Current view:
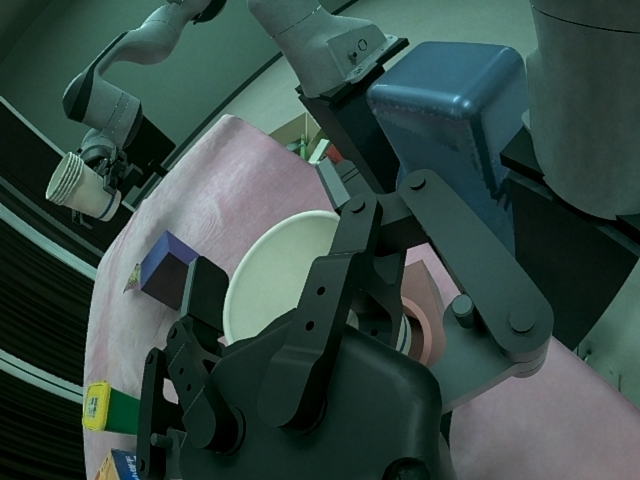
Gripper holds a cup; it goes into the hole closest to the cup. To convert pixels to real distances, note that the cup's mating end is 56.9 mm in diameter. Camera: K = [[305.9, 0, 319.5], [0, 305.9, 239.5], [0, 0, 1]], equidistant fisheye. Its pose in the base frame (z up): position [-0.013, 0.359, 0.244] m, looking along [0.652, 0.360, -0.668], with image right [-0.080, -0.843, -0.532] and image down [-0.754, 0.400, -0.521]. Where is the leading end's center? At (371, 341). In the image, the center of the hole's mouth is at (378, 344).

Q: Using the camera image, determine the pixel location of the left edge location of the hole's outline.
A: (336, 352)

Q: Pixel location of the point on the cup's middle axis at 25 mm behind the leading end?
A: (351, 329)

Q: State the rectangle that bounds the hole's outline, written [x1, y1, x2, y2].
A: [336, 300, 423, 390]

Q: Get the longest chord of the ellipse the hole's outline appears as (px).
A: 94 px

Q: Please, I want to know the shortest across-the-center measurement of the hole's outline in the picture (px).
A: 82 px

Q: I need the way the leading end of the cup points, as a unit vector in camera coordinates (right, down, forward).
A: [0.55, 0.52, 0.65]

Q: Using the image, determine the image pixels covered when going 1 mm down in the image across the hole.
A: 1.5

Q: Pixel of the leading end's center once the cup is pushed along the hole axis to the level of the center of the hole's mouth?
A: (374, 343)

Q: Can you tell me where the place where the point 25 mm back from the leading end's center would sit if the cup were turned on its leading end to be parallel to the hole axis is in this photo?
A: (352, 329)

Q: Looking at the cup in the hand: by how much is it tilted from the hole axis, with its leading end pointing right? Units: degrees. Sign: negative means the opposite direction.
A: 1.4

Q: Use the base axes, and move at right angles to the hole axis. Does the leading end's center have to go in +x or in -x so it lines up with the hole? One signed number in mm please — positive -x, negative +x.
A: 1

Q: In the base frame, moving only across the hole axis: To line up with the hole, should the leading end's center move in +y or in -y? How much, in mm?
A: -y, 2 mm

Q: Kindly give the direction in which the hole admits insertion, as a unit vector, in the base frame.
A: [0.00, 0.00, -1.00]

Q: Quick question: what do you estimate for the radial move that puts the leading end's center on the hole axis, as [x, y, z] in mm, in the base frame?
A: [-1.2, -2.2, 0.0]

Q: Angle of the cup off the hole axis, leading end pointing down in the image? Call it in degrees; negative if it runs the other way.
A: 0.6

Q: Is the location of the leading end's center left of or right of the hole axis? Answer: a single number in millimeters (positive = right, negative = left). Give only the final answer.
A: -2

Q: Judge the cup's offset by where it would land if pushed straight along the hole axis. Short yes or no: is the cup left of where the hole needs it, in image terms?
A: Yes

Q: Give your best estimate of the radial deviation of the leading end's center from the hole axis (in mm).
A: 3 mm
